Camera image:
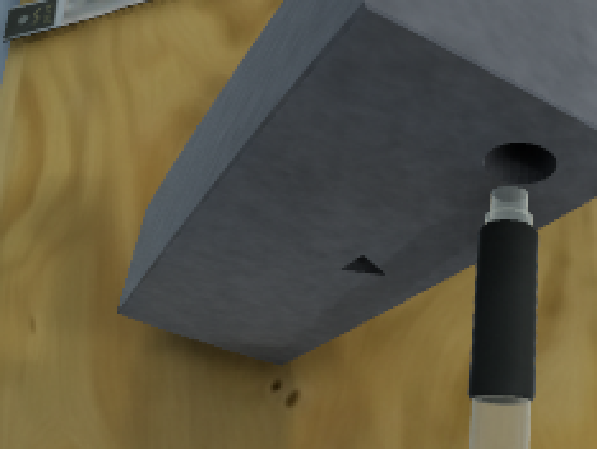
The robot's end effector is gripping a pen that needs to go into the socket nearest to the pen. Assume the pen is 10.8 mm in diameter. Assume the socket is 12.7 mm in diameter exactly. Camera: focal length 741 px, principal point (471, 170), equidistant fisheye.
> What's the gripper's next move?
Swing the pen's rear end 7° toward the camera, pivoting on its leading end. Move the pen 1.7 mm right and 7.4 mm toward the camera. Then slide it straight in.

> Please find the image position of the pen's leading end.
(509, 194)

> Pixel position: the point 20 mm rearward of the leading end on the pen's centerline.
(505, 301)

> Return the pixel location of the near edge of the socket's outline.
(520, 142)

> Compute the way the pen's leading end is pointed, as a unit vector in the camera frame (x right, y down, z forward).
[0.05, -0.90, 0.44]

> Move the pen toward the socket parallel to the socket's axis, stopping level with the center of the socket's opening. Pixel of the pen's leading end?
(509, 186)

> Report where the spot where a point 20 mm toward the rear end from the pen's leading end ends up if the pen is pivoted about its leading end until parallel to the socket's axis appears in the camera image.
(505, 296)
